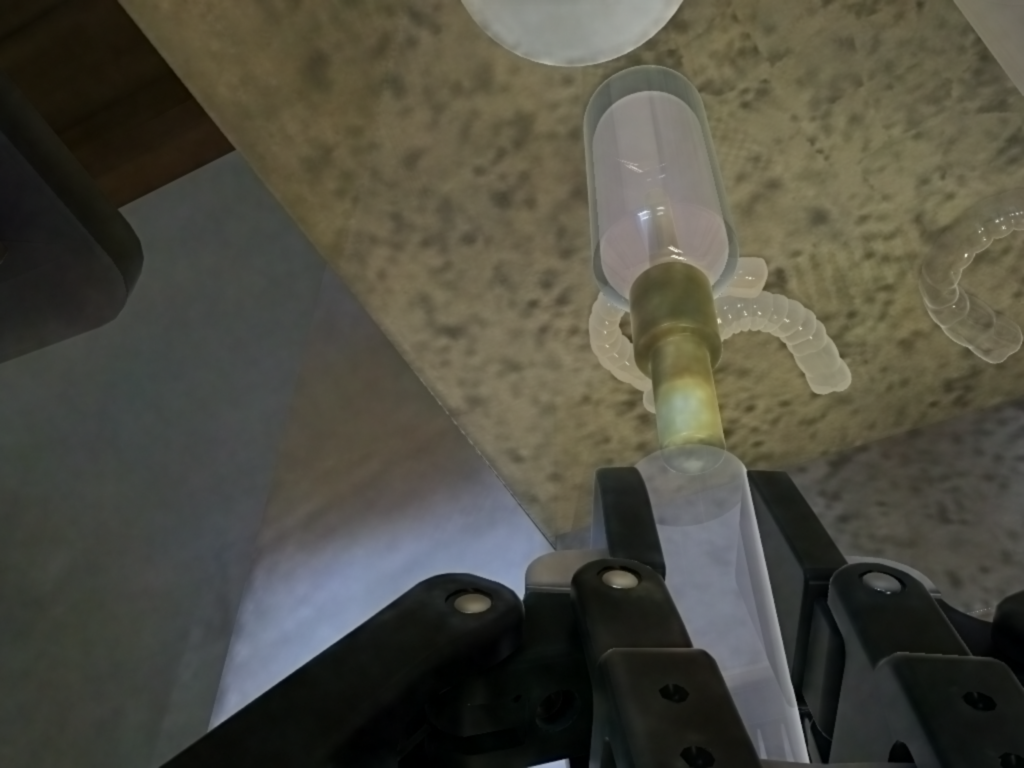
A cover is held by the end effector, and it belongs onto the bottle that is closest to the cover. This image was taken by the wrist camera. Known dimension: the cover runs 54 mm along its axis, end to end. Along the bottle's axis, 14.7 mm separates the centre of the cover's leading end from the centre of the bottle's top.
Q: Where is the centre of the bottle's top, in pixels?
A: [693, 456]
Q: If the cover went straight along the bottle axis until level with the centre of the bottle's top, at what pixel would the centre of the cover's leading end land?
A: [677, 425]
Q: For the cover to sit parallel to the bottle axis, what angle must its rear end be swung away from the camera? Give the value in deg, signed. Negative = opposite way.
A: +1
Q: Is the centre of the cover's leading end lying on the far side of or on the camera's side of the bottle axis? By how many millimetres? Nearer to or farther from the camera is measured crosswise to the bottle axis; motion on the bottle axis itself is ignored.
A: camera's side, 8.9 mm
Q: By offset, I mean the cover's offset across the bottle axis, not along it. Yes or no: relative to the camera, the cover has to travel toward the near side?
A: No
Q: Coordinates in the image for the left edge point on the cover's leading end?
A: [623, 495]
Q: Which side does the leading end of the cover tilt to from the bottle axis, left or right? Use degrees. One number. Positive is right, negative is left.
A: -1
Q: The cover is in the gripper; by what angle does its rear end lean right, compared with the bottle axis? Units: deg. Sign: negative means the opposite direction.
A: +1
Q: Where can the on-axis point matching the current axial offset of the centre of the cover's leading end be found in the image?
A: [702, 518]
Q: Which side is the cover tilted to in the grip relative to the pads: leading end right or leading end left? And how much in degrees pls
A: left, 1°
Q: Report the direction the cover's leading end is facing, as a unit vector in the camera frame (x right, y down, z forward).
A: [0.01, -0.67, 0.74]
